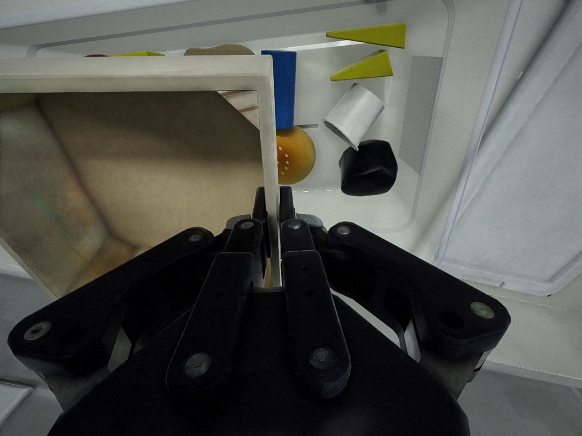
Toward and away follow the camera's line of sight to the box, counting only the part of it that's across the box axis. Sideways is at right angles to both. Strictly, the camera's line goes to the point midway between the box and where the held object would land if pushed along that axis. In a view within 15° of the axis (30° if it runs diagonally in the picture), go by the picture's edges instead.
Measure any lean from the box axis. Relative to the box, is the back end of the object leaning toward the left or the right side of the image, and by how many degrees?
Toward the right side, 8 degrees
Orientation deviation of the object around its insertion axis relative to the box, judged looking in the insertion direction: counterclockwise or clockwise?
clockwise
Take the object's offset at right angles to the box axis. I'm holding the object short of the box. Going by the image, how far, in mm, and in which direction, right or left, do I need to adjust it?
21 mm, right
